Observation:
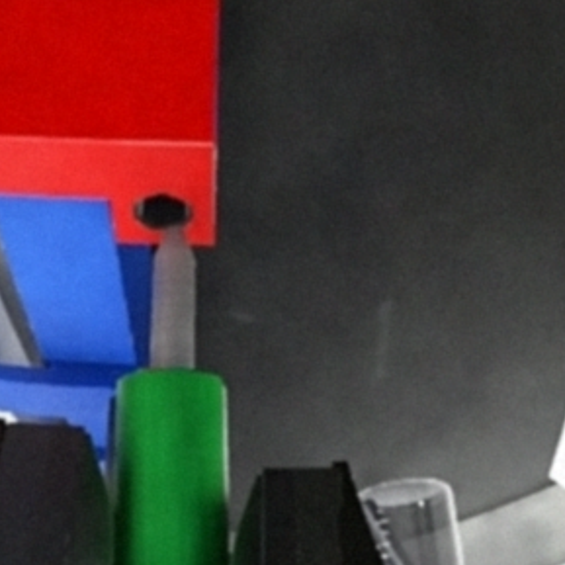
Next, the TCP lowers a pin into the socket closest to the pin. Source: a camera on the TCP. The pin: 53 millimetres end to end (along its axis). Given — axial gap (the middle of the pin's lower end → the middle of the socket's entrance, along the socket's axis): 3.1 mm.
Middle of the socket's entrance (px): x=162, y=214
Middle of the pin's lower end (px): x=175, y=230
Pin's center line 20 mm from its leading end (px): x=172, y=354
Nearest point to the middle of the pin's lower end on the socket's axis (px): x=161, y=230
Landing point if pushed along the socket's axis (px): x=176, y=214

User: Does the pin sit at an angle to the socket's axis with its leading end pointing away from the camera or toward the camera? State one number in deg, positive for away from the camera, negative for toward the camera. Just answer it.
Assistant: -9.0

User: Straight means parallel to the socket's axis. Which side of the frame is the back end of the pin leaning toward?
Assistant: Right

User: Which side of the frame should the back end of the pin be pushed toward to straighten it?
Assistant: Left
